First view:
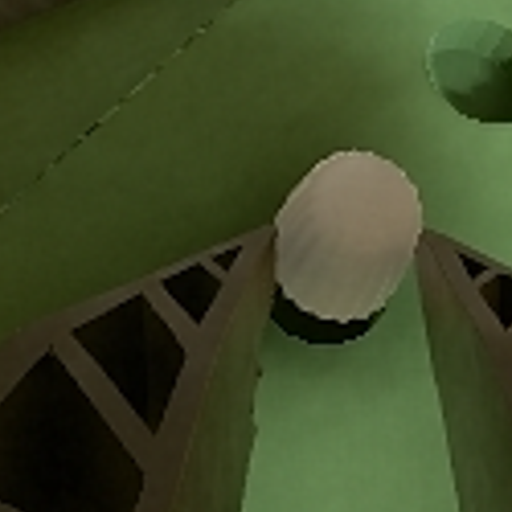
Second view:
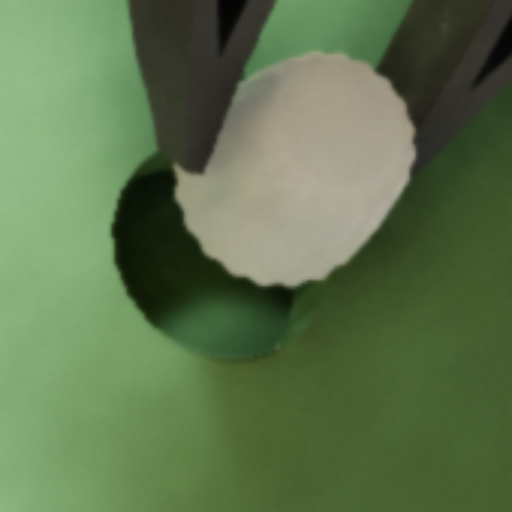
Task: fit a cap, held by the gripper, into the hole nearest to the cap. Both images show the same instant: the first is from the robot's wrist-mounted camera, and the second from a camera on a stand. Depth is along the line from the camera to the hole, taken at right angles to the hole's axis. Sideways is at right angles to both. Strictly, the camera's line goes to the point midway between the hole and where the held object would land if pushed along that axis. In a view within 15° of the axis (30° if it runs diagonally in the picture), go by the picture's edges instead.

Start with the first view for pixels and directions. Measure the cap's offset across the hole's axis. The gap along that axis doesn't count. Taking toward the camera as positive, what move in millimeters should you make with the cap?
-1.7 mm
